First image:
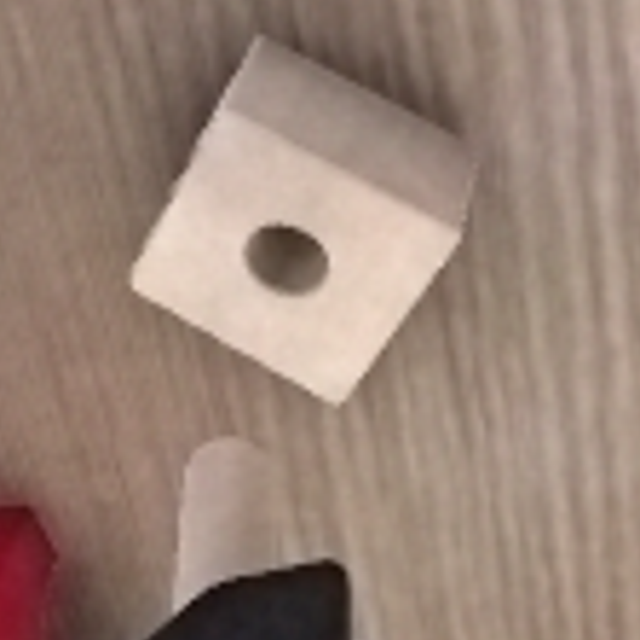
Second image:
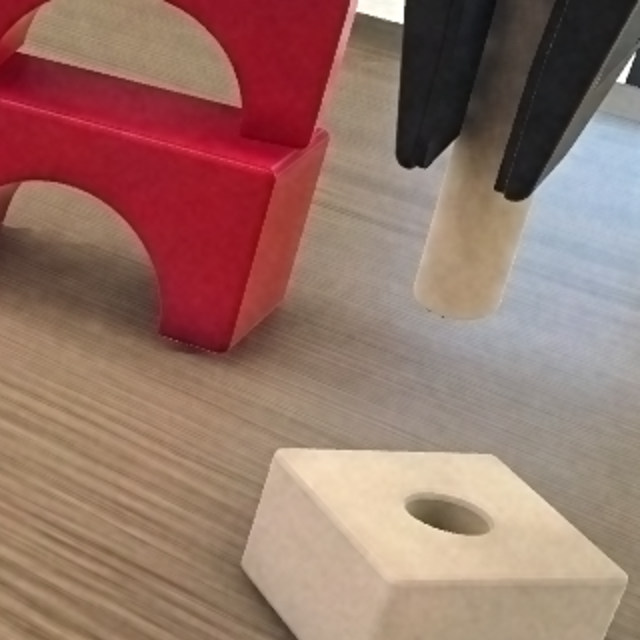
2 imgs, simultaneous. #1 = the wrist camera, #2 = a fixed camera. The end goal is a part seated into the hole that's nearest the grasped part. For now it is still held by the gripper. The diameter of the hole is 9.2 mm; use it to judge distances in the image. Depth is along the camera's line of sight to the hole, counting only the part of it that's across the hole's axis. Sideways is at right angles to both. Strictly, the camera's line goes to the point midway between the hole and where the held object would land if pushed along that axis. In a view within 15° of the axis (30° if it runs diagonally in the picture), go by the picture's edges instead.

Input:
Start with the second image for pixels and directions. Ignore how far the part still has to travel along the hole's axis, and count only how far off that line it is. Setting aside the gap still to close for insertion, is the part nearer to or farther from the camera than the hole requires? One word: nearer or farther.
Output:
farther
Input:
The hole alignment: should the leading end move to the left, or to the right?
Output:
right
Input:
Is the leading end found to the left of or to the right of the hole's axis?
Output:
left
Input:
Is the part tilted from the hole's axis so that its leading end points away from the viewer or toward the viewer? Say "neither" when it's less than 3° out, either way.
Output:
away
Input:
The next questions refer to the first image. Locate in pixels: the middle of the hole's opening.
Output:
(285, 262)
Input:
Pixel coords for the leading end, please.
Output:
(230, 472)
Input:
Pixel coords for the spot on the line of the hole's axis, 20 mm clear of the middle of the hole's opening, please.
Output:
(237, 391)
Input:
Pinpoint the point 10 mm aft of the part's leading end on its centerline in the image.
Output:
(227, 548)
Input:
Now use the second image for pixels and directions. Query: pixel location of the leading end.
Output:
(455, 298)
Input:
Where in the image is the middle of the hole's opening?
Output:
(449, 511)
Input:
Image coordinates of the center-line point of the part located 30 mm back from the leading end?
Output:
(530, 48)
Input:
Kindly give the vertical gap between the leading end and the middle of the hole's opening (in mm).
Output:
23.0 mm
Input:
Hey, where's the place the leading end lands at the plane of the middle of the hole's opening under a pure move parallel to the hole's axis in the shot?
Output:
(392, 481)
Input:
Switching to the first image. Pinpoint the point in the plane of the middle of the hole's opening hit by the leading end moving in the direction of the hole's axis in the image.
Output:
(285, 317)
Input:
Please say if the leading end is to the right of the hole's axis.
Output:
yes
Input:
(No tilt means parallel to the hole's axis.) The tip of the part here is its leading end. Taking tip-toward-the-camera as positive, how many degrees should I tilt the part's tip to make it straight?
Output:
9 degrees
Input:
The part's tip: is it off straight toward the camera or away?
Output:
Away, by 9°.
